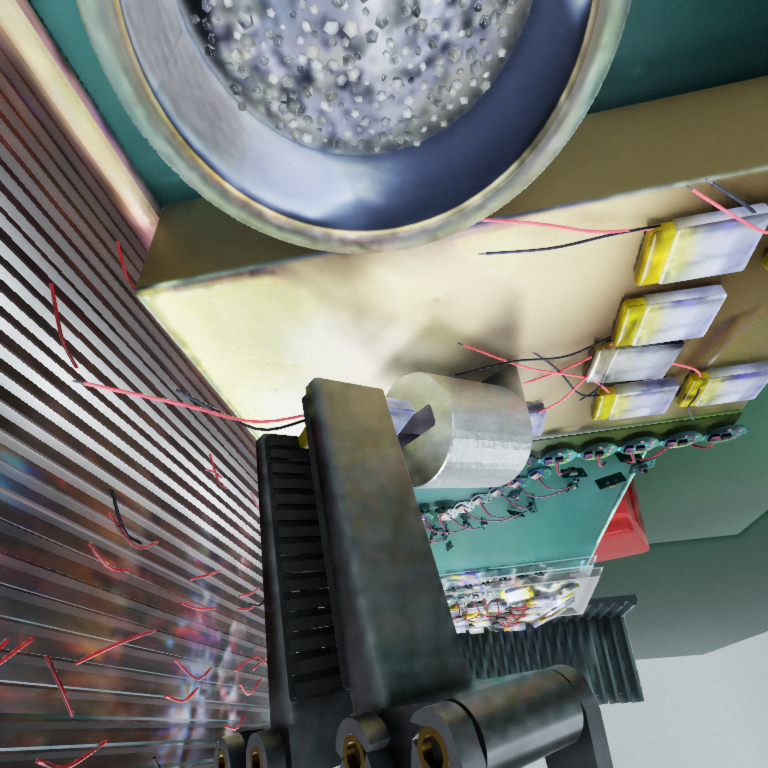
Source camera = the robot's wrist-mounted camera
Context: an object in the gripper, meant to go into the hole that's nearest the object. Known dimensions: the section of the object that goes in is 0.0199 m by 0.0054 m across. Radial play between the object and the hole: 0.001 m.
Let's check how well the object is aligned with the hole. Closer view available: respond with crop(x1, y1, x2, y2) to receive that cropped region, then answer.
crop(130, 220, 540, 630)
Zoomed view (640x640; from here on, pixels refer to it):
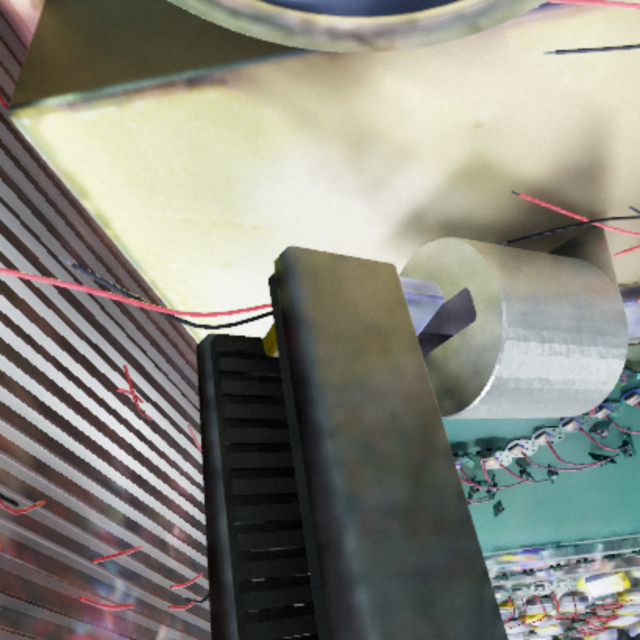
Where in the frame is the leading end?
(415, 324)
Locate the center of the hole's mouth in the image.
(438, 326)
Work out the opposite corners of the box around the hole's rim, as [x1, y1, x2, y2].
[403, 285, 478, 365]
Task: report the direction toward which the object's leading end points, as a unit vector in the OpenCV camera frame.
[0.79, 0.12, 0.61]
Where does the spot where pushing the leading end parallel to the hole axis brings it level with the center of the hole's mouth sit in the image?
(447, 327)
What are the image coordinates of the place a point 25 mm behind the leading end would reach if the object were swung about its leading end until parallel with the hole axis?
(304, 316)
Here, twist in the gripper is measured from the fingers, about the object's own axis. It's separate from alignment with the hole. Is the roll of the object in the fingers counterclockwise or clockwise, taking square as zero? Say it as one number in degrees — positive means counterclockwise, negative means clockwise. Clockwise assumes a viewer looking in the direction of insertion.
15
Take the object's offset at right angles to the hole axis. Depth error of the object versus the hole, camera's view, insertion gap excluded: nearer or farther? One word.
nearer
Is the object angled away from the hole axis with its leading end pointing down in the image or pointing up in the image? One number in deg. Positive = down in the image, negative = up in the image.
0
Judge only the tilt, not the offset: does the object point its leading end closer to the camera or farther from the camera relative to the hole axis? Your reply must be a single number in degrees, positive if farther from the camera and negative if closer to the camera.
0
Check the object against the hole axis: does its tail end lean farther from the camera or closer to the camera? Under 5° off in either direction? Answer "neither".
neither
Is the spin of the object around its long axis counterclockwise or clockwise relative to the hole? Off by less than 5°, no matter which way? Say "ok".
counterclockwise
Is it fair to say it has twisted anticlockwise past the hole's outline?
Yes
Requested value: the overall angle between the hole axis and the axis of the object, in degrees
1
